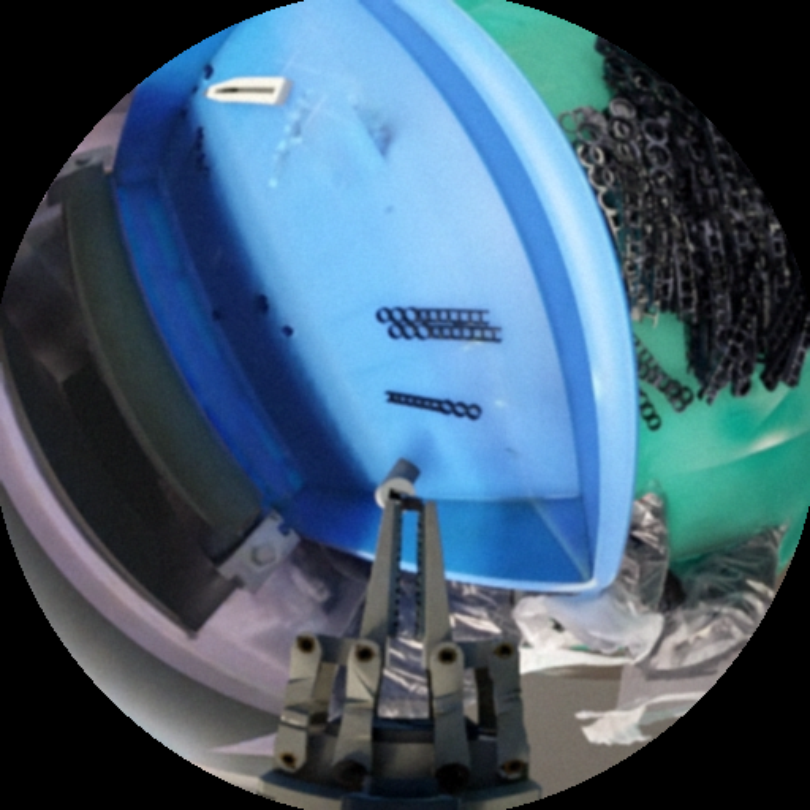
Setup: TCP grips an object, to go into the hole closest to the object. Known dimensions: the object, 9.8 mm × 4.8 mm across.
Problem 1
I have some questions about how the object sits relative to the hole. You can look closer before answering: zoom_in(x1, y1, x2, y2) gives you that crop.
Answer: zoom_in(310, 440, 470, 600)
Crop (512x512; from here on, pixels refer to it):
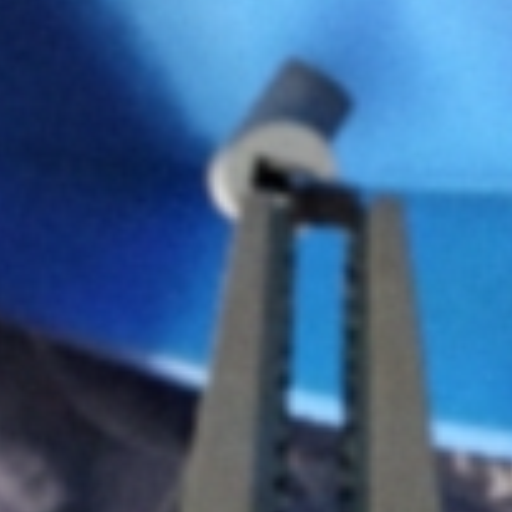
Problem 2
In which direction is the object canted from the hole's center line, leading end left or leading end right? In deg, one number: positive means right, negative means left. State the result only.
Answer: +10
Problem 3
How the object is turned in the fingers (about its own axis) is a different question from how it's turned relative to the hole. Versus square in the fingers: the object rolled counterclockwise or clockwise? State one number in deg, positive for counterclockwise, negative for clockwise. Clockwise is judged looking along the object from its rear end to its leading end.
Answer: -5
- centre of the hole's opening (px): [282, 179]
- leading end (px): [321, 190]
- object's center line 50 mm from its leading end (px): [322, 201]
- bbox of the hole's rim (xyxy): [251, 156, 314, 201]
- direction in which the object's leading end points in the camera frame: [0.02, 0.30, 0.95]
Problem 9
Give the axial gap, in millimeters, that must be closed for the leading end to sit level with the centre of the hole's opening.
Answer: Hard to tell when looking along the axis: roughly 4 to 23 mm. A look from the side would settle it.
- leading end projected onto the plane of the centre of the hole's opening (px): [303, 188]
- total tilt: 10°
